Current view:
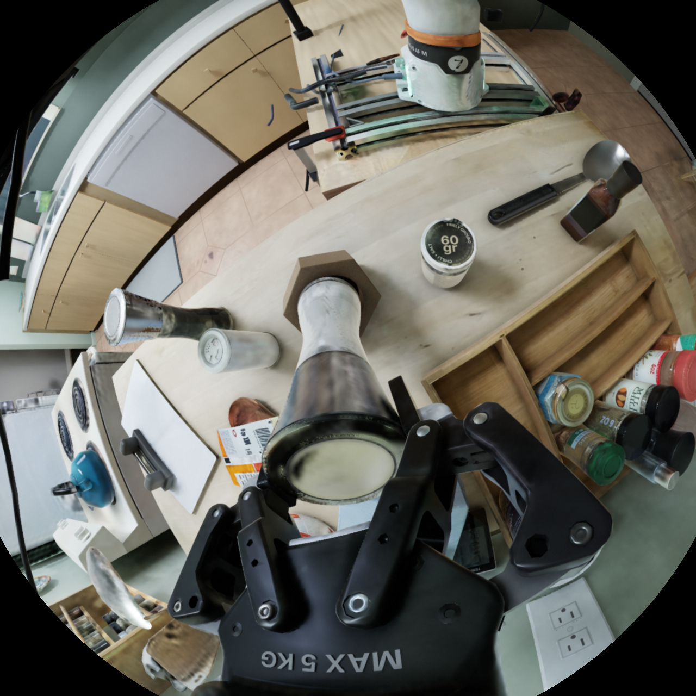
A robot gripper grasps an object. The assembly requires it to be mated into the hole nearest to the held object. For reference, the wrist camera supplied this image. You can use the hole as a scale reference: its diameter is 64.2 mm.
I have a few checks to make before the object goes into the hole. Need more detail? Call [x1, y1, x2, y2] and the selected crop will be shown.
[220, 220, 480, 480]
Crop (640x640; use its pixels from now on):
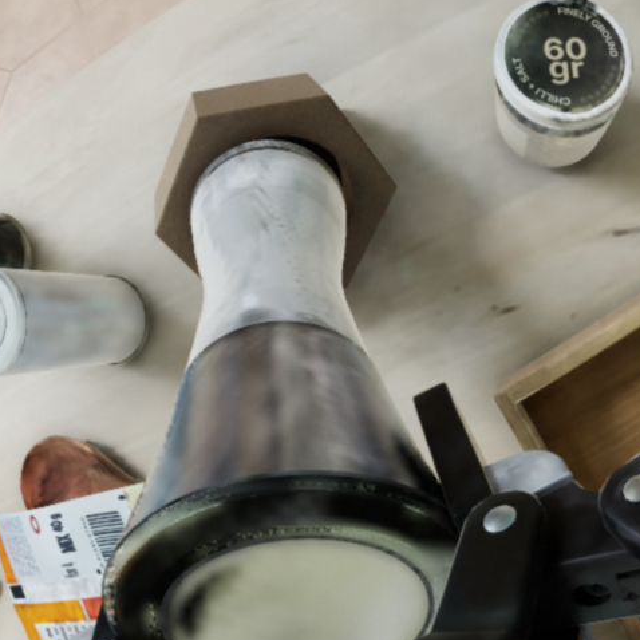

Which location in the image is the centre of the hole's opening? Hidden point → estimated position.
[278, 209]

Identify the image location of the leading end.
[268, 215]

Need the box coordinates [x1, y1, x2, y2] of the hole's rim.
[201, 135, 352, 277]

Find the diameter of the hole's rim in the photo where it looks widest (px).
154 px

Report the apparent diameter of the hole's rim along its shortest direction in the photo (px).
138 px

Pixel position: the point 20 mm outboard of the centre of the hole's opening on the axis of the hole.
[287, 229]

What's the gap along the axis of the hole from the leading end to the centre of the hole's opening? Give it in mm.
5.8 mm

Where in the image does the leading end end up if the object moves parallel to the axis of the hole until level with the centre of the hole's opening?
[265, 209]

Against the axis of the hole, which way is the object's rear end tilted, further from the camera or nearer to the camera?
nearer

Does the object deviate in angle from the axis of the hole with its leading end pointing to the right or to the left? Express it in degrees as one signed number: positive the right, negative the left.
6

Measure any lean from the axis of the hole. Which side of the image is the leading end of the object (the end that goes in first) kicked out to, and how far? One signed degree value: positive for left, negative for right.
-6°

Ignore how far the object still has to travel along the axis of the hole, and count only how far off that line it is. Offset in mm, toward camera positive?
2.2 mm

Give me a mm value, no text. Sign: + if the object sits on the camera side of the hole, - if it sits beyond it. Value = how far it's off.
2.2

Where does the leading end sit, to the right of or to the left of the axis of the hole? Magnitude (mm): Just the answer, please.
left, 4.8 mm

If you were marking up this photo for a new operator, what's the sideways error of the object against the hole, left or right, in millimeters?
Left, 4.8 mm
